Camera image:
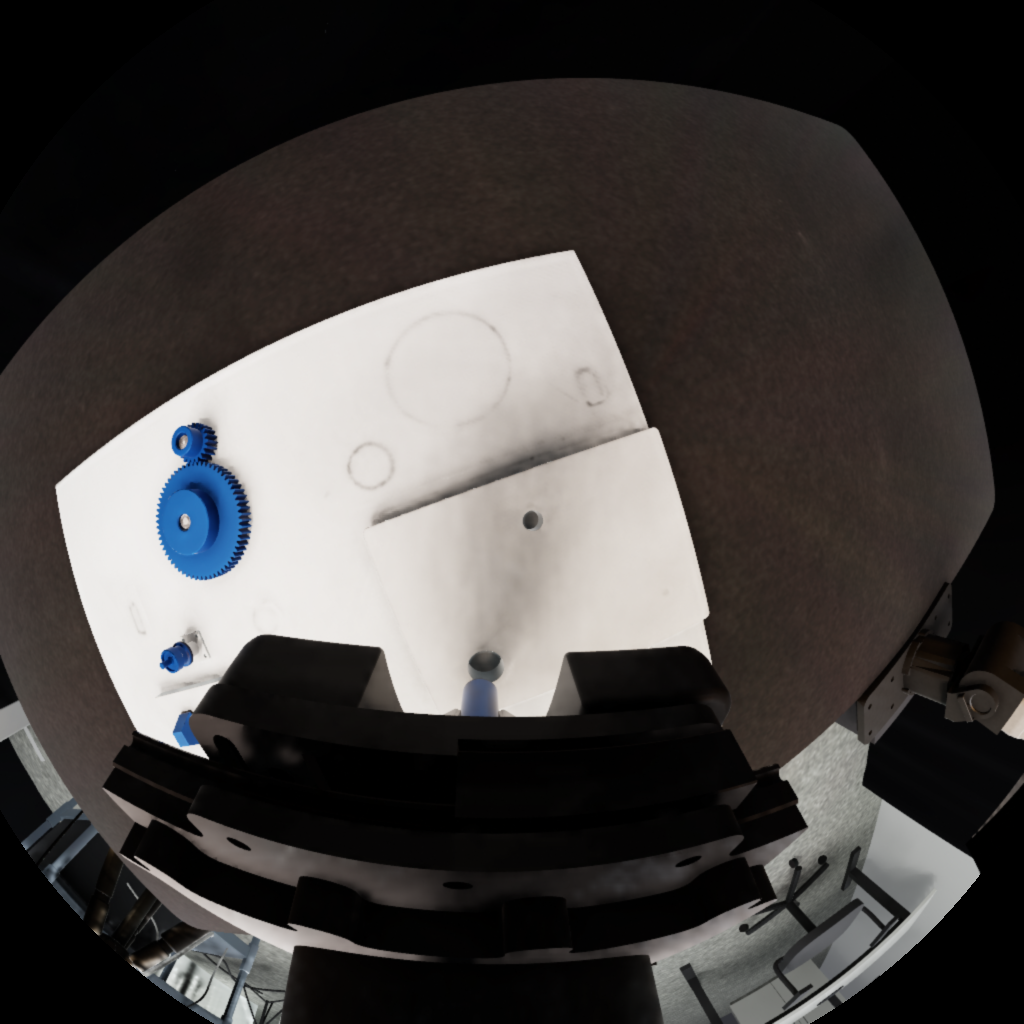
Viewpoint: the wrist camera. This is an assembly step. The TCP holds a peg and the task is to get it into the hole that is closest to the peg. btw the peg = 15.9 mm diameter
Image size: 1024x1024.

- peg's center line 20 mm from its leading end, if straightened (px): [482, 714]
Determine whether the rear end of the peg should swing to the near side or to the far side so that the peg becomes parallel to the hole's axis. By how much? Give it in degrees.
far side, 1.7°
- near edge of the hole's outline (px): [483, 650]
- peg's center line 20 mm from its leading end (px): [479, 713]
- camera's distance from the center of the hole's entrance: 19.9 cm
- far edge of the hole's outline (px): [488, 683]
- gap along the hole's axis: 12 mm
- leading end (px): [480, 693]
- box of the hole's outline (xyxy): [467, 650, 504, 683]
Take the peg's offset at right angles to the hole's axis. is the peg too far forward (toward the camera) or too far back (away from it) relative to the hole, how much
too far back, 8 mm
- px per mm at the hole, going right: 2.1
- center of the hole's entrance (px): [485, 667]
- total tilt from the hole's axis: 3.8°
